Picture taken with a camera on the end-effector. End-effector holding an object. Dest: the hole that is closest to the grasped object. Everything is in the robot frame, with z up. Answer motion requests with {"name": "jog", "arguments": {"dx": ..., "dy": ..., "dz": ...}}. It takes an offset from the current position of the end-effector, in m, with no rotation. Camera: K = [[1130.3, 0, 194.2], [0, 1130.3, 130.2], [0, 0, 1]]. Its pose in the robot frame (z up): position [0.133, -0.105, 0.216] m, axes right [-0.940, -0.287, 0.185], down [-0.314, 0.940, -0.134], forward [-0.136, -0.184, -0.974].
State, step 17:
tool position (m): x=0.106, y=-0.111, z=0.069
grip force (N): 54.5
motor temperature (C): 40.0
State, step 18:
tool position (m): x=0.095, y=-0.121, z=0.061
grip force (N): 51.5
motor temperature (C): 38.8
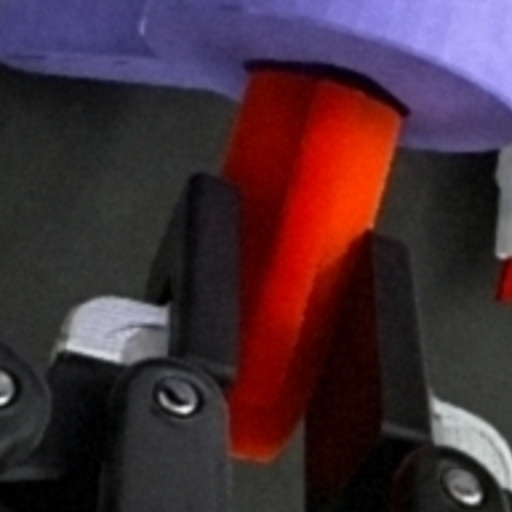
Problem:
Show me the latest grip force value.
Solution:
51.5 N
